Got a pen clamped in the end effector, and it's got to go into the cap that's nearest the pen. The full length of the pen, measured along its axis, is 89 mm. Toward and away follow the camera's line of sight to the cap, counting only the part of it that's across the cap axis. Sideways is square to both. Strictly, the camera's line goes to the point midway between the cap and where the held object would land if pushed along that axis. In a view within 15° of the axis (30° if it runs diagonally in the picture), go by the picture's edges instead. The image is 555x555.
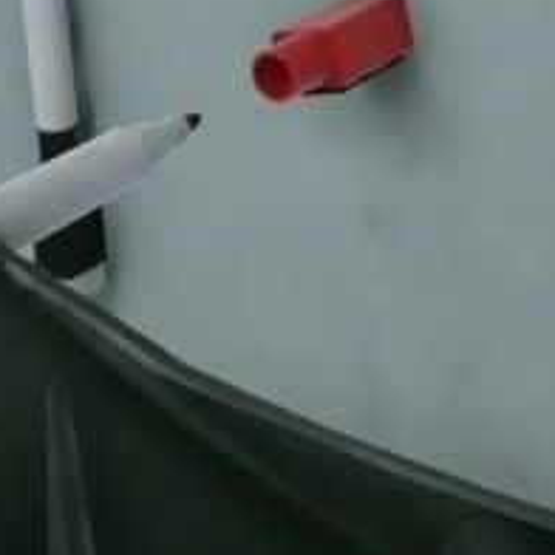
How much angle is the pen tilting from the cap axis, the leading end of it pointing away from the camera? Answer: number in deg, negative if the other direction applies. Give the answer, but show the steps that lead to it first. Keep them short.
Leading end at (198, 117)
30 mm back along its center line: (75, 183)
If it were straight, that would be at (73, 183)
The difference has a component of 1.6 px toward the camera
At about 4.37 px/mm, that's 1.6 / 4.37 = 0.4 mm
Its rear end leans asin(0.4 / 30) = 1° that way, so its leading end points away from the camera
Answer: 1
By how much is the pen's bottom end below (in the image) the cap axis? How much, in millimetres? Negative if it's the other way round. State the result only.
0.2
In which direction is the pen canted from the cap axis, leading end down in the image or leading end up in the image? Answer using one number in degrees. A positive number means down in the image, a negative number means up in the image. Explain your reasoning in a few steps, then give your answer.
Leading end at (198, 117)
30 mm back along its center line: (75, 183)
If it were straight, that would be at (73, 183)
The difference has a component of 1.2 px down in the image
At about 6.82 px/mm, that's 1.2 / 6.82 = 0.2 mm
Its rear end leans asin(0.2 / 30) = 0° that way
Answer: 0
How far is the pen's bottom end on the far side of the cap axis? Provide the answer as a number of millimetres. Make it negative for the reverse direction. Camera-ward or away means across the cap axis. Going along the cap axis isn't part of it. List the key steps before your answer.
Leading end at (198, 117), cap at (272, 77)
Gap along the axis ≈ 9.9 mm
Pushed straight in, it lands at (235, 98)
Its miss has a component of 43.5 px away from the camera
Scale that way ≈ 4.45 px/mm
Offset = 43.5 / 4.45 = 9.8 mm
Answer: 9.8
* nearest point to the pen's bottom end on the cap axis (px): (236, 96)
